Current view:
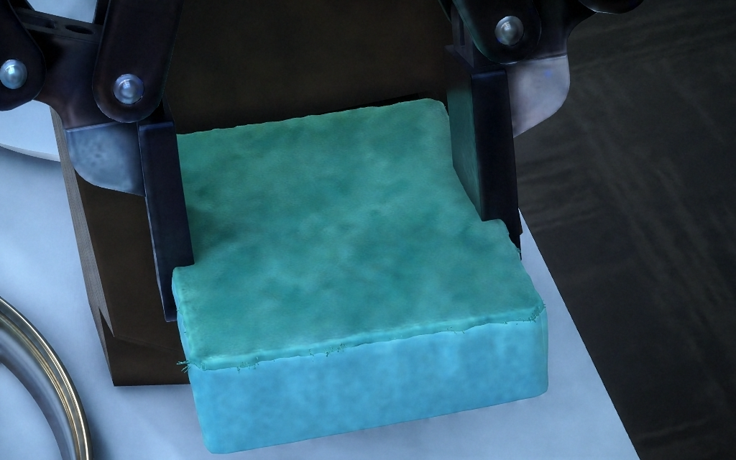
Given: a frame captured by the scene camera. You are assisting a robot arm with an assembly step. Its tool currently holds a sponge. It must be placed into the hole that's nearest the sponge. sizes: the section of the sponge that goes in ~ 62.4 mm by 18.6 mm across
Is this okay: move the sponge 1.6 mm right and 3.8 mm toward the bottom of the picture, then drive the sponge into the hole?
No. Tilt the sponge's tail end 21° toward the top of the picture, pivoting on its leading end. Roll it 3° counterclockwise, as seen from its tail end. Then make that move, and slide it straight in.
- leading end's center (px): (295, 150)
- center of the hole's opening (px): (298, 165)
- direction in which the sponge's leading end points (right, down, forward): [-0.20, -0.51, 0.84]
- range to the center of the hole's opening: 39.1 cm

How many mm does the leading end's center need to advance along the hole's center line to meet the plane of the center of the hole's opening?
Can't tell exactly from nearly end-on: about 0 to 18 mm. A side view would settle it.
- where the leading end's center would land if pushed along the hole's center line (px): (290, 147)
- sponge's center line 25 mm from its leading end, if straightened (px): (322, 167)
